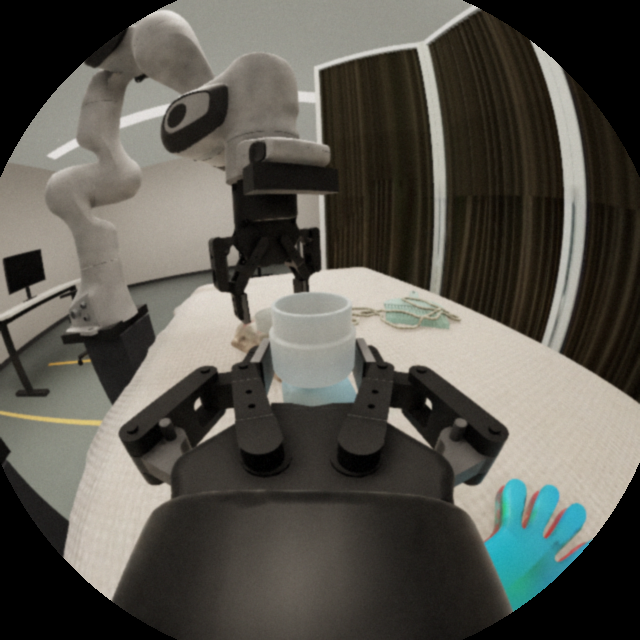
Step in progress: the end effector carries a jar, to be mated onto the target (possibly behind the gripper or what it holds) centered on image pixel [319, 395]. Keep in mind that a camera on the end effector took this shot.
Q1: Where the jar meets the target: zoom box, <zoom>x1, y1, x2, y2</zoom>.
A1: <zoom>200, 240, 400, 440</zoom>
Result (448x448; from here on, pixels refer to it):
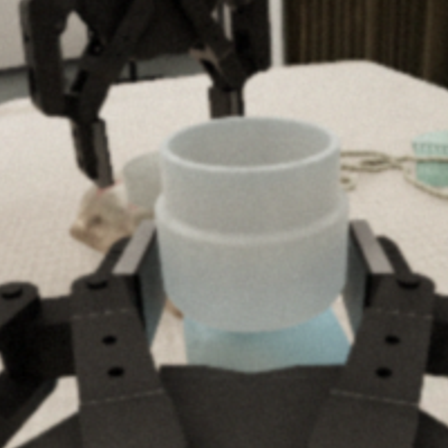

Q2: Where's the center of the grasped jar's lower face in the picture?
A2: (254, 279)

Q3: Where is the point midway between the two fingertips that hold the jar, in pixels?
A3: (254, 257)

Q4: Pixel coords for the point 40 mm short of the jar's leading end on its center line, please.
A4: (249, 142)

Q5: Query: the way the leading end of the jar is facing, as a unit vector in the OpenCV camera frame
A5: [0.02, 0.93, 0.36]

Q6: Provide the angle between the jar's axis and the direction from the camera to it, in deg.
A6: 58°

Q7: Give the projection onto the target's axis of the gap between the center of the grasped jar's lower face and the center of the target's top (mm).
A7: 27.8 mm

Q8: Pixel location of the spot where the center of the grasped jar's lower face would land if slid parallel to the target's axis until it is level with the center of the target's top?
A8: (259, 355)

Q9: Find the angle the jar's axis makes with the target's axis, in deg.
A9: 1°
